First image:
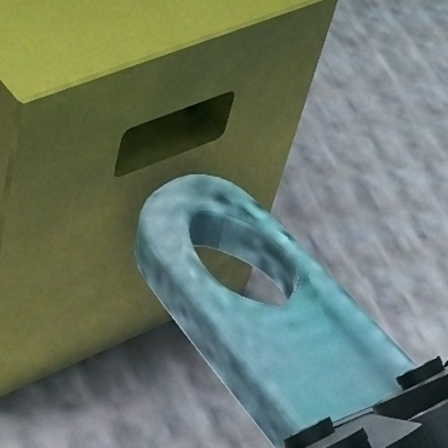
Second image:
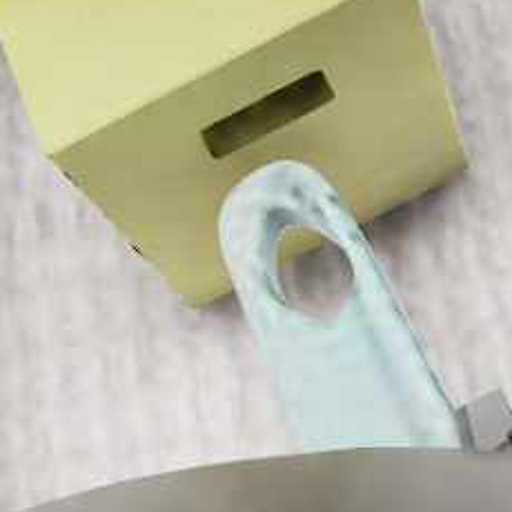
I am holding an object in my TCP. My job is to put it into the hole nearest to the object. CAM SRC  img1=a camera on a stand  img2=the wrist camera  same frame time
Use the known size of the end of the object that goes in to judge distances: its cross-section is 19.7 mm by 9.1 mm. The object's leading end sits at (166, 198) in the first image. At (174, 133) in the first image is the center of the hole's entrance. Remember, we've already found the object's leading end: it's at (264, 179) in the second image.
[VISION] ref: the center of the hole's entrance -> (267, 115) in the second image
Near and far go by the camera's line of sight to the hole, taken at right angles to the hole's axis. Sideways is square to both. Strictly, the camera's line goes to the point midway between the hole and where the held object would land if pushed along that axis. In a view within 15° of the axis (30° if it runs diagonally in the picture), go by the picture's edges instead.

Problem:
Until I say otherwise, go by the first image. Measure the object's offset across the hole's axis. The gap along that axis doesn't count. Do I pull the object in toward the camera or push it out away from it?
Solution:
Pull it in toward the camera, 2 mm.

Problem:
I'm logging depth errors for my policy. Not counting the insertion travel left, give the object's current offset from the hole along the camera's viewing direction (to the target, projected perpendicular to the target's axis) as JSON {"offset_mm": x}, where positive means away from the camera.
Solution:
{"offset_mm": 2}

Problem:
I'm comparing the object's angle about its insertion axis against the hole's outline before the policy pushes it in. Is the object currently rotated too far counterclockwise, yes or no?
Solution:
Yes.

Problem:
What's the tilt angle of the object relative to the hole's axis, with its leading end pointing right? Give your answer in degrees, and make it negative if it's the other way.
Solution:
0

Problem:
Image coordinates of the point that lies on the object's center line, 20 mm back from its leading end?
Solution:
(247, 290)

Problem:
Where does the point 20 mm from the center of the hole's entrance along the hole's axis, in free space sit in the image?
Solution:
(256, 224)

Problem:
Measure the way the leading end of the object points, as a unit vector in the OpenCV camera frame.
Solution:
[-0.58, -0.66, 0.49]

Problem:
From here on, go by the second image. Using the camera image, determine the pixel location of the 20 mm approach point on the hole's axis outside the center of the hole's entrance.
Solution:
(322, 225)

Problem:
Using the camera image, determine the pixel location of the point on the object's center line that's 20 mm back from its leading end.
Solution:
(316, 291)

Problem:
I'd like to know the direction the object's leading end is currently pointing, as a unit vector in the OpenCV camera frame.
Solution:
[-0.37, -0.81, 0.46]

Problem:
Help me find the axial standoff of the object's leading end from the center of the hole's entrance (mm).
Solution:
6

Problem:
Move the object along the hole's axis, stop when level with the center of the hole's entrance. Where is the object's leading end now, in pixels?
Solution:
(248, 146)

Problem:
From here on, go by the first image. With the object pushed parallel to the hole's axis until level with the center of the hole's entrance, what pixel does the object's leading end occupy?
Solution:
(142, 170)
